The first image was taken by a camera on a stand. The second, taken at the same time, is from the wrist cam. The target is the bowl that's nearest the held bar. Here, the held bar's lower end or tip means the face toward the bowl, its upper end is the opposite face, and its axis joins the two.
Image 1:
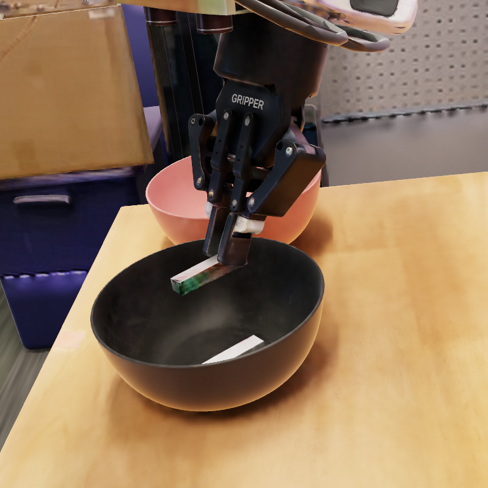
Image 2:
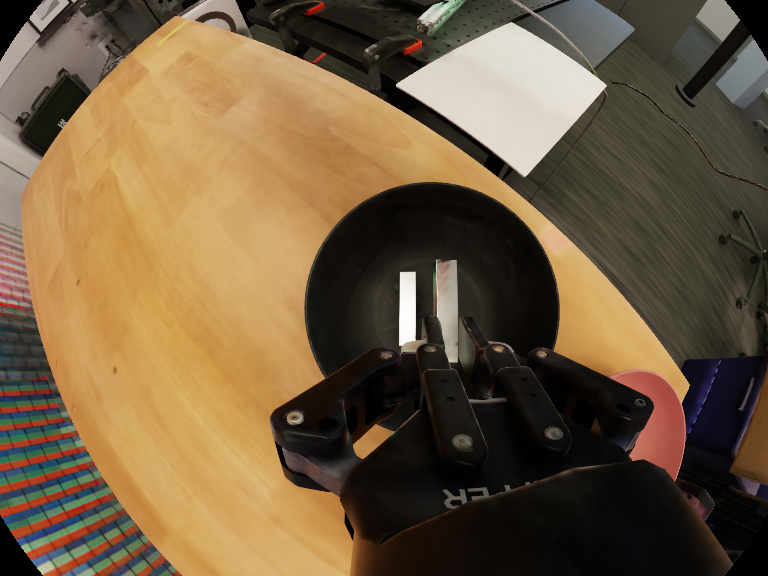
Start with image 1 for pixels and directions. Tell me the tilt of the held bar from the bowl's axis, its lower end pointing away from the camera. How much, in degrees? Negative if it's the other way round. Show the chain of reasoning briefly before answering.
If it were straight, the held bar would be seen about 60° from end-on
It's seen about 62° from end-on
Its upper end leans 62 - 60 = 2° farther from the camera, so its lower end points closer to the camera
Final answer: -2
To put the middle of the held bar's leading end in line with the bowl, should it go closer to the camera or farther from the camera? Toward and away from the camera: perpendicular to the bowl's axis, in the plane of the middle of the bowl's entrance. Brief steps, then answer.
Lower end at (211, 276), bowl at (206, 292)
Gap along the axis ≈ 9.5 mm
Pushed straight in, it lands at (213, 287)
Its miss has a component of 3.6 px farther from the camera
Scale that way ≈ 0.72 px/mm
Offset = 3.6 / 0.72 = 5.0 mm
Final answer: closer
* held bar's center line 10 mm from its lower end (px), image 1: (208, 264)
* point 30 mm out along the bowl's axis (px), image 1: (199, 257)
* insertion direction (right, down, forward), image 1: [0.14, 0.87, 0.48]
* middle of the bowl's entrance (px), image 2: (438, 302)
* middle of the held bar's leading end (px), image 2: (443, 312)
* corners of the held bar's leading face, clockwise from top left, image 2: (433, 263), (453, 264), (453, 361), (432, 361)
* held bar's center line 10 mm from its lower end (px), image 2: (447, 310)
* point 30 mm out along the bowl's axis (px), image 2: (445, 294)
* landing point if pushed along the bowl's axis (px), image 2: (441, 313)
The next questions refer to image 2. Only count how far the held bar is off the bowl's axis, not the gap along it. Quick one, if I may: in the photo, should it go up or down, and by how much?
Up, 7.0 mm
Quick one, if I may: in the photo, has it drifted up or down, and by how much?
Down, 7.0 mm
